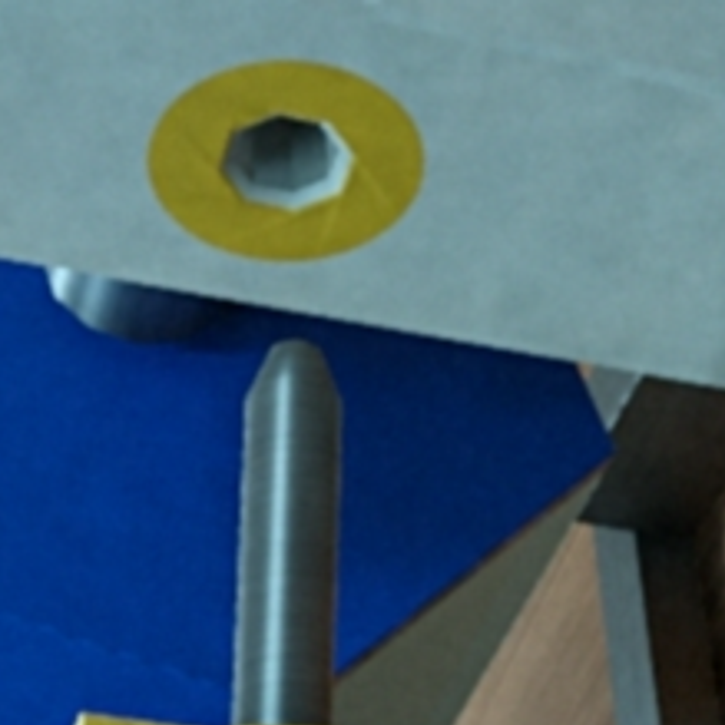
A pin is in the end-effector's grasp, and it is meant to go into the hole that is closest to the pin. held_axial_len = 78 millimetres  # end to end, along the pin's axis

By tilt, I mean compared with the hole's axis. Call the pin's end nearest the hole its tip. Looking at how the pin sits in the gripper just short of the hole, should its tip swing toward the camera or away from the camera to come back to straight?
Its tip should swing 15° away from the camera.
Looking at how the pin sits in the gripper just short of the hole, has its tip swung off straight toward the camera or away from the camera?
Its tip has swung 15° toward the camera.
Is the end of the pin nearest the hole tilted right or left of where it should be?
right
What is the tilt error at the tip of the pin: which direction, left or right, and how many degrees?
Right, 4°
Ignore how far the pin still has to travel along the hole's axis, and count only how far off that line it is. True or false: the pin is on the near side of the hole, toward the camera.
True
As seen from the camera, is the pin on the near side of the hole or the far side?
near
